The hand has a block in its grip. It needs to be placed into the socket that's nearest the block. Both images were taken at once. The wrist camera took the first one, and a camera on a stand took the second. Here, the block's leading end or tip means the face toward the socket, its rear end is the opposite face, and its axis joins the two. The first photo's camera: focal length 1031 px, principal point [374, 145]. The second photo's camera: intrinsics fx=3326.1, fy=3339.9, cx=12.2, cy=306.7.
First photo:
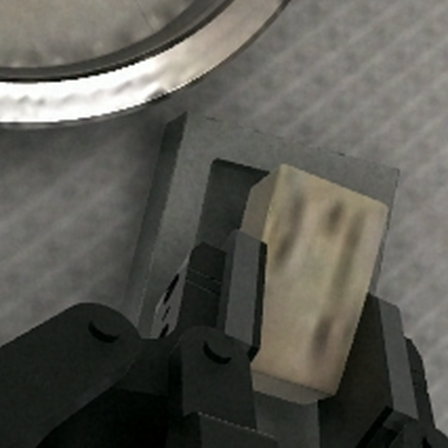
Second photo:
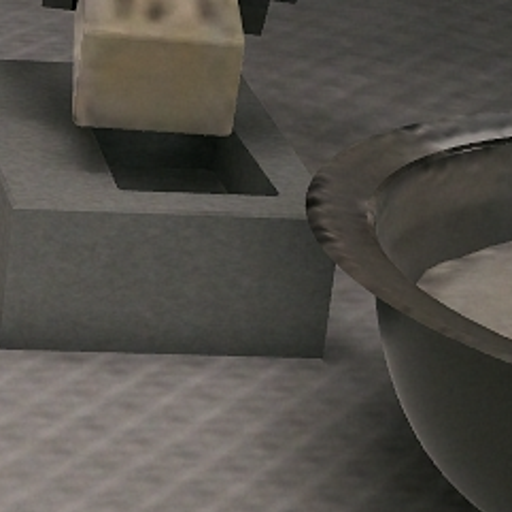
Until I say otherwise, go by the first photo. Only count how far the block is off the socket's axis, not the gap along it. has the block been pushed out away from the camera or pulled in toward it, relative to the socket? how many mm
pushed out away from the camera, 4 mm
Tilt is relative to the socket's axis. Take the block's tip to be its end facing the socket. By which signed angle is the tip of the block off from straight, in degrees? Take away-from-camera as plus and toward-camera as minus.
-4°
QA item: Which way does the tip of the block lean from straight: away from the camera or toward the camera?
The tip leans 4° toward the camera.
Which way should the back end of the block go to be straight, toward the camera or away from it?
Toward the camera, by 4°.
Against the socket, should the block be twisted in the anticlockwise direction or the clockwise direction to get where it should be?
anticlockwise
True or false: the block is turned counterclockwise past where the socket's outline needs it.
False
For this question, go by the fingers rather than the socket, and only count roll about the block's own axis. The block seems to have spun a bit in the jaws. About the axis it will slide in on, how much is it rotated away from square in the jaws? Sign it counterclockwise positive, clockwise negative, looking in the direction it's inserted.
6°
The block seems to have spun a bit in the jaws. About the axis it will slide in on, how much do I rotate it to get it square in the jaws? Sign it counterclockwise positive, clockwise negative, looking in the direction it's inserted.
-6°
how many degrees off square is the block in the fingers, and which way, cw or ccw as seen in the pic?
6° ccw
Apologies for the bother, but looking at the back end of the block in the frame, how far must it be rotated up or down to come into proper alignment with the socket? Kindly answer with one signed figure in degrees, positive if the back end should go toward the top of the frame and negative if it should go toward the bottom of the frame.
-13°
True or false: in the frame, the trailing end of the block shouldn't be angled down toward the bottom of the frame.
False
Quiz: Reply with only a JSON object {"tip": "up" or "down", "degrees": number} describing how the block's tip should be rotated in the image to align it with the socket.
{"tip": "up", "degrees": 13}
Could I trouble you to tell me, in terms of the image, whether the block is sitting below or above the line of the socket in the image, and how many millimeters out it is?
Below, 6 mm
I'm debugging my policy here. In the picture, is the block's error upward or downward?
Downward
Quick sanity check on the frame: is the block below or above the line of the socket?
Below
